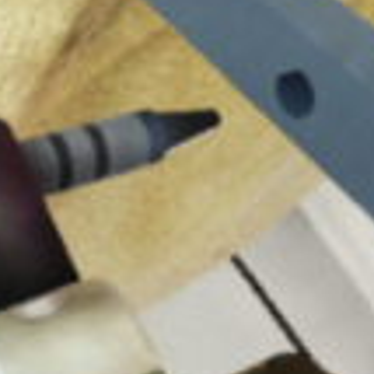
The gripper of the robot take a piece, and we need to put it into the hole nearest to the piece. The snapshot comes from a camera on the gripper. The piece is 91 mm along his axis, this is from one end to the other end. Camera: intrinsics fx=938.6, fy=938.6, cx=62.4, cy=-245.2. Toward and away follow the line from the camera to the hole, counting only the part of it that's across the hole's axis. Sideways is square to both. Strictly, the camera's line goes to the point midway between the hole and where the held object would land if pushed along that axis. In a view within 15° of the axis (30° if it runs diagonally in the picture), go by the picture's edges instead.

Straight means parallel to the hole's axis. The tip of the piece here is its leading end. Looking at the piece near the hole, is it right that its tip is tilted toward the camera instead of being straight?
Yes

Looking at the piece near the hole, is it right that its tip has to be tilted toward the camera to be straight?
No

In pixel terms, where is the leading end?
(217, 117)

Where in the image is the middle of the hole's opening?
(294, 93)

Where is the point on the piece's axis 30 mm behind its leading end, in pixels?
(41, 166)

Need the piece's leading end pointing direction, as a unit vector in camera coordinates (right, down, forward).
[0.86, -0.03, 0.50]

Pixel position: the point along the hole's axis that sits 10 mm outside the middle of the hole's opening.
(253, 105)

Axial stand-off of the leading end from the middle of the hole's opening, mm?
18 mm

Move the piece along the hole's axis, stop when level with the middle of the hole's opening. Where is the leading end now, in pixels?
(295, 94)
